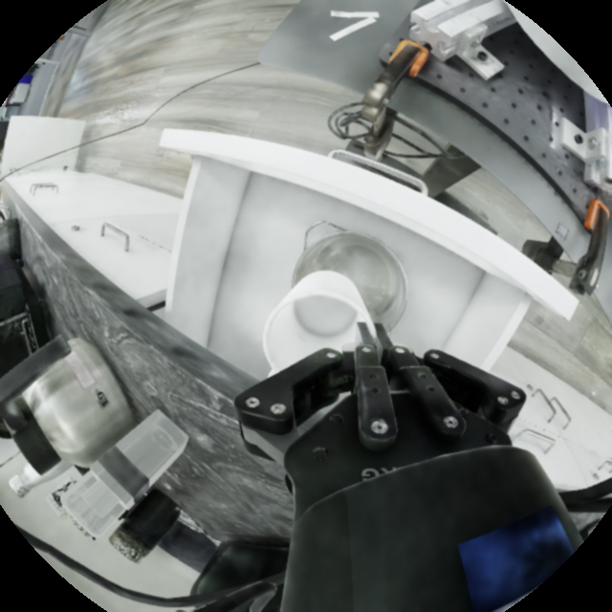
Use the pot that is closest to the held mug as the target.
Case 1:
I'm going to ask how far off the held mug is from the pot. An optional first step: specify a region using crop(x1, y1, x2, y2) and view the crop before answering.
crop(220, 140, 450, 370)
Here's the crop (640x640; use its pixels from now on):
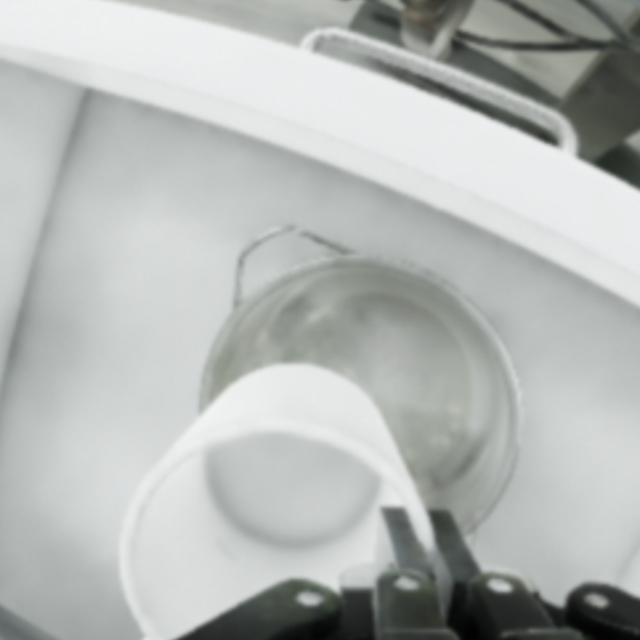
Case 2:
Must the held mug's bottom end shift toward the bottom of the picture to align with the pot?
No
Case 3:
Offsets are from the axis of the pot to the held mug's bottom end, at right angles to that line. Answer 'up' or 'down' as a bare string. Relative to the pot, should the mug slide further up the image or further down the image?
up
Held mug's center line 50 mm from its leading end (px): (284, 518)
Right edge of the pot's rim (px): (511, 436)
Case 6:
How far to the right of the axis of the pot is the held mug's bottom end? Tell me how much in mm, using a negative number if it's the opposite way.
-16
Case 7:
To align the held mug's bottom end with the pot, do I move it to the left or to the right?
Right
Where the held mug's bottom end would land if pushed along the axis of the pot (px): (311, 436)
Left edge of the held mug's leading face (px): (197, 455)
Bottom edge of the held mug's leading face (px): (291, 547)
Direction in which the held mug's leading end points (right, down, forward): [0.12, -0.32, 0.94]
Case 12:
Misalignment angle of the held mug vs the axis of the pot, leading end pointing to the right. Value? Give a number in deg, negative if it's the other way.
-10
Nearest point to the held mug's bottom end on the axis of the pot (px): (343, 443)
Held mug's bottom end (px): (293, 459)
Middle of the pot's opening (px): (355, 422)
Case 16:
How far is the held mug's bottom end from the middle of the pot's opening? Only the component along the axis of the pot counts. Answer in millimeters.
Unclear from this far: about 19 to 45 mm. A closer look would help.
